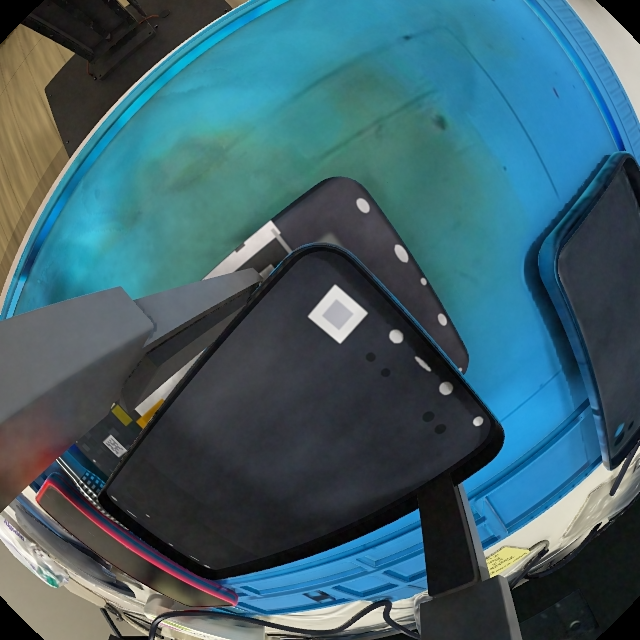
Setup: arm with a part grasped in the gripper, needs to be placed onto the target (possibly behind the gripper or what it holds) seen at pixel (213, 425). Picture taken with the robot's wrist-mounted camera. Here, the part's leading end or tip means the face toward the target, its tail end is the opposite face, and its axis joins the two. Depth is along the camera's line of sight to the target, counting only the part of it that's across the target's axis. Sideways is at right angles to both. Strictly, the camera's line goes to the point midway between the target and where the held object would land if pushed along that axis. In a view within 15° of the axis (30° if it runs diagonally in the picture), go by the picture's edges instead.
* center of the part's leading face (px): [235, 490]
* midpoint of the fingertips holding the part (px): [353, 398]
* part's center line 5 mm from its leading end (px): [231, 500]
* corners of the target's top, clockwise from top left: [64, 433], [346, 161], [478, 369], [173, 528]
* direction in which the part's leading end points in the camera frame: [0.09, -0.28, 0.96]
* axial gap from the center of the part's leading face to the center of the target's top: 9.4 mm
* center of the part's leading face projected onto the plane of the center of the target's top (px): [240, 472]
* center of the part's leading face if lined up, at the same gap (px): [205, 443]
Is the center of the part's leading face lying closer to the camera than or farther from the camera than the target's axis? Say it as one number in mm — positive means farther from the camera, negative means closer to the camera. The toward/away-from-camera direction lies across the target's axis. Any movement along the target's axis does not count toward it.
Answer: 18.6
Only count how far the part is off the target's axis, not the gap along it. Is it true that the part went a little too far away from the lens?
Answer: Yes
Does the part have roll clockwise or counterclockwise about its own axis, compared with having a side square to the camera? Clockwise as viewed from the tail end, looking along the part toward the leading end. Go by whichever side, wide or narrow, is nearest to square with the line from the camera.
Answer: clockwise
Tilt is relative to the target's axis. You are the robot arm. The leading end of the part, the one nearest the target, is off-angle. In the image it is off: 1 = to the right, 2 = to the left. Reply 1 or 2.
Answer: 1
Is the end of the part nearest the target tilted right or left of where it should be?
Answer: right
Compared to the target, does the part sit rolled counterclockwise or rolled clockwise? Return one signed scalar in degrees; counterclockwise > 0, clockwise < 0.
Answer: 8
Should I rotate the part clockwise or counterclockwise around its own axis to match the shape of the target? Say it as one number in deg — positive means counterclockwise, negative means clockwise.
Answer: -8
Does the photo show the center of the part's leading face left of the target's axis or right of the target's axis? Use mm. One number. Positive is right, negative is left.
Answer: 14.4
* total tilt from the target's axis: 7°
